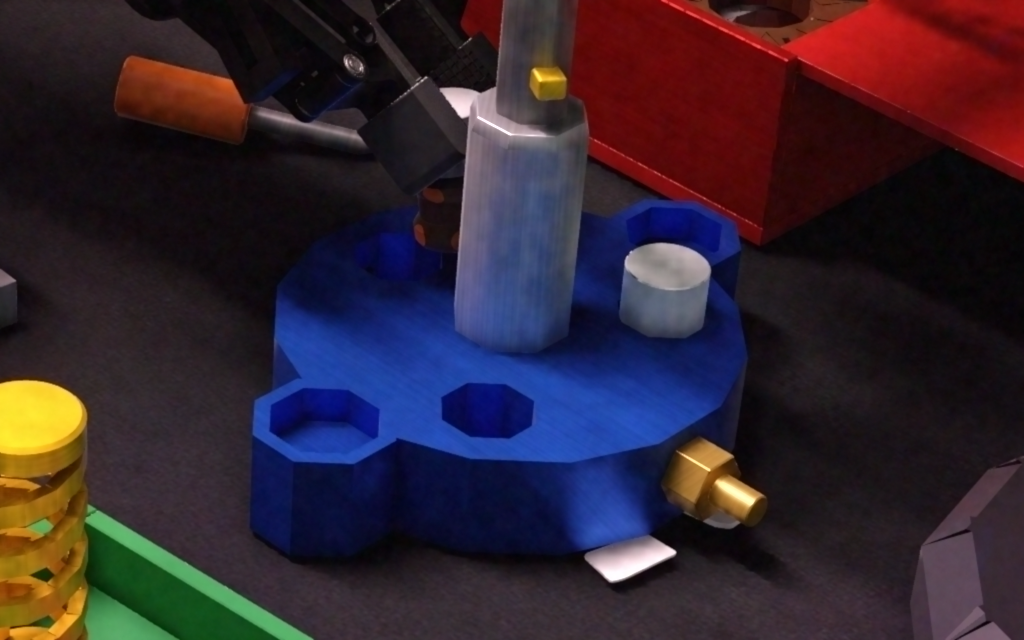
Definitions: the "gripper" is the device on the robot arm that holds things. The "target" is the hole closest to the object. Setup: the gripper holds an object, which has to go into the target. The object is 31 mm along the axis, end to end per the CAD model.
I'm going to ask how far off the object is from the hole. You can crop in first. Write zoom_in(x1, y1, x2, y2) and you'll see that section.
zoom_in(290, 120, 590, 420)
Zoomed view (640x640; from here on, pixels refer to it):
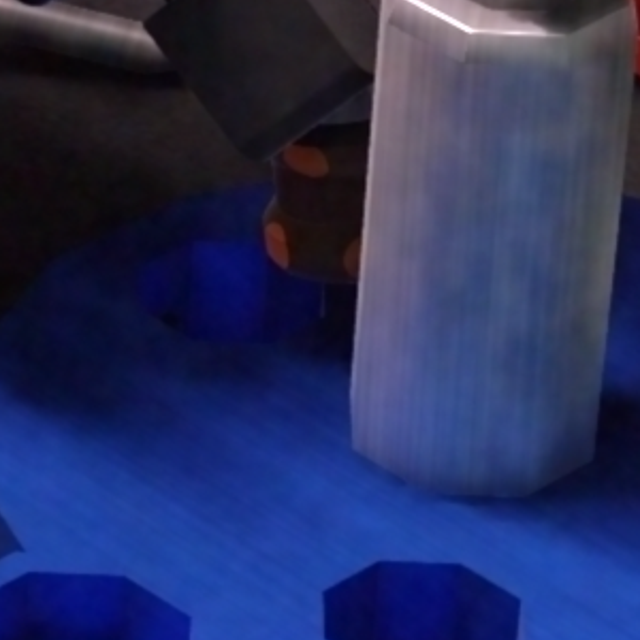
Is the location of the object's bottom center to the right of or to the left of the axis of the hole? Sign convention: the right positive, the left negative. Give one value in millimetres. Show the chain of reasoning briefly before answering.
Bottom at x=356, y=250, hole at x=232, y=291
Gap along the axis ≈ 5.8 mm
Pushed straight in, it lands at x=352, y=298
Its miss has a component of 120.4 px to the right
Scale that way ≈ 9.91 px/mm
Offset = 120.4 / 9.91 = 12.1 mm
Final answer: 12.1
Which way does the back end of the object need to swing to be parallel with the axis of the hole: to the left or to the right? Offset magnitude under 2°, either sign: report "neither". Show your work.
Bottom at x=356, y=250
10 mm back along its center line: x=347, y=159
If it were straight, that would be at x=363, y=165
The difference has a component of 16.0 px to the left
At about 10.03 px/mm, that's 16.0 / 10.03 = 1.6 mm
Its back end leans asin(1.6 / 10) = 9° that way, so its bottom points to the right
Final answer: right
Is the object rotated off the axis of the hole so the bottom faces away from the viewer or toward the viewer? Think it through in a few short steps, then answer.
Bottom at x=356, y=250
10 mm back along its center line: x=347, y=159
If it were straight, that would be at x=363, y=165
The difference has a component of 5.7 px away from the viewer
At about 5.16 px/mm, that's 5.7 / 5.16 = 1.1 mm
Its back end leans asin(1.1 / 10) = 6° that way, so its bottom points toward the viewer
Final answer: toward
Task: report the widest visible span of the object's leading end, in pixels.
179
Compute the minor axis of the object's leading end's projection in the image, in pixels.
76
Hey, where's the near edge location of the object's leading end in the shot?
x=352, y=289
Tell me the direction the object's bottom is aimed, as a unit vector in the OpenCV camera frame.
[0.08, 0.89, 0.45]
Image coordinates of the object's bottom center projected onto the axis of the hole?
x=235, y=243
